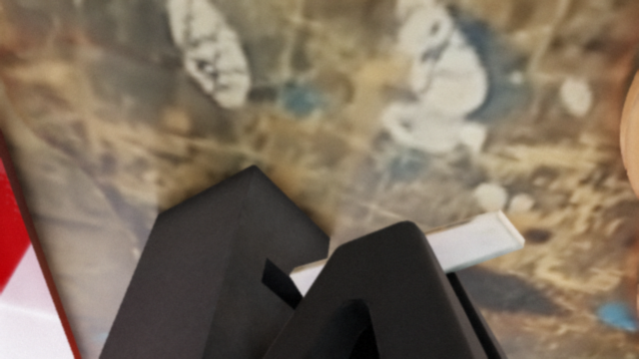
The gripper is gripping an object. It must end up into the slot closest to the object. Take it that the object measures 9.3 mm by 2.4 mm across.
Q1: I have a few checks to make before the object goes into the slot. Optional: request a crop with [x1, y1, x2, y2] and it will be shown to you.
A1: [160, 49, 470, 359]
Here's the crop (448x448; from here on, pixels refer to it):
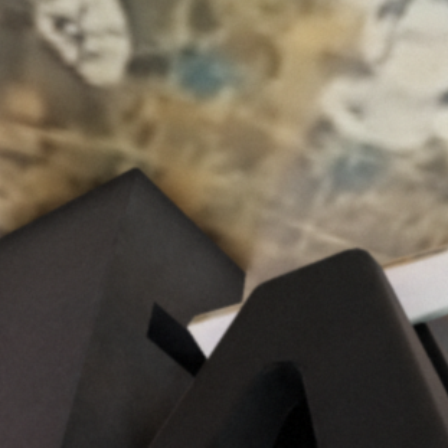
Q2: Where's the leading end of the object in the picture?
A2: (210, 353)
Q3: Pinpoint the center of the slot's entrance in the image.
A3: (182, 346)
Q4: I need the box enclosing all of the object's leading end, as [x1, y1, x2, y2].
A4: [186, 316, 233, 391]
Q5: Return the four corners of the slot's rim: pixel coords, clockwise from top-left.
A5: (154, 301), (215, 355), (210, 390), (146, 336)
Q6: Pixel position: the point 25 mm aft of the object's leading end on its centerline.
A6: (397, 293)
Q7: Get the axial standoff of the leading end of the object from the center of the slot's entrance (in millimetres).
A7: 4.3 mm
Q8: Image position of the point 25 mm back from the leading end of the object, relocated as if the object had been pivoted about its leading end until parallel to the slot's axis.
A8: (395, 284)
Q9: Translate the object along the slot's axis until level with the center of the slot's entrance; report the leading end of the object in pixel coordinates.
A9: (182, 364)
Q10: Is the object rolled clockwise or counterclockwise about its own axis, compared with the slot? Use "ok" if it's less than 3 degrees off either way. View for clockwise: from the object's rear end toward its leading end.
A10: Clockwise
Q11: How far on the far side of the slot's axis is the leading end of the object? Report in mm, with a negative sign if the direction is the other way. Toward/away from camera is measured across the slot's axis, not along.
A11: -1.3
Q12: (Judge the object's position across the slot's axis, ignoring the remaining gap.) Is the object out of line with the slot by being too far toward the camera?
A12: Yes
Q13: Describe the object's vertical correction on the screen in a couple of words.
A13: Move it up
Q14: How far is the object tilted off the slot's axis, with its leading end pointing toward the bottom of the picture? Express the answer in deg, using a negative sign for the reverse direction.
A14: -2.1
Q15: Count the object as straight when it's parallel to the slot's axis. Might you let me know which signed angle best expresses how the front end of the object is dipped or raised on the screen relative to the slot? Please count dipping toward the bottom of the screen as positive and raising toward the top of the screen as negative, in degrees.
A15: -2.1°
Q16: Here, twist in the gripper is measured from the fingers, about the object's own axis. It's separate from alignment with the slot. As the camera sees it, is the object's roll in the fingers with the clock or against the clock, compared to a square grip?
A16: with the clock
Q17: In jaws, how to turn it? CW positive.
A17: -23.1°
